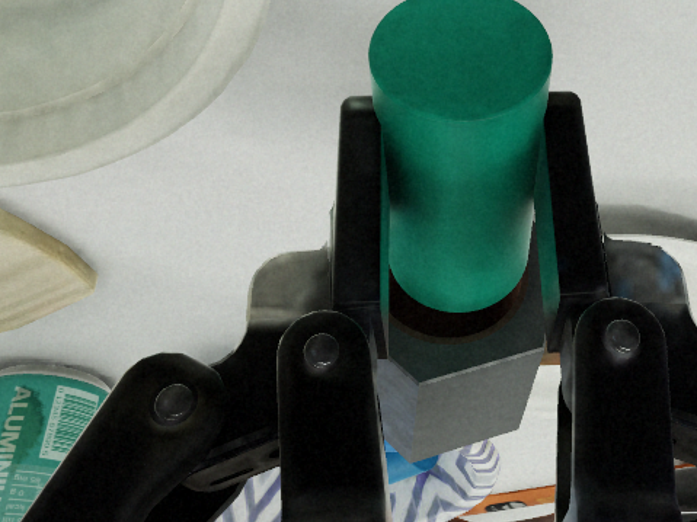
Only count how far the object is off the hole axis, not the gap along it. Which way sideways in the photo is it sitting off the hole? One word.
right
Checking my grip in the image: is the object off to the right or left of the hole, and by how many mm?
Right, 1.6 mm
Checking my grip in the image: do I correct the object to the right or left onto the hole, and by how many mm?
Left, 1.6 mm
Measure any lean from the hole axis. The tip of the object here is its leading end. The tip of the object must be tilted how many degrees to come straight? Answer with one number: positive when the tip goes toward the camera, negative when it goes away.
+2°
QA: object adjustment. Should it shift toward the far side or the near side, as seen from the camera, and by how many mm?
Near side, 2.3 mm
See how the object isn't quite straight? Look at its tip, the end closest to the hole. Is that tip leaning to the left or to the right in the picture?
Right
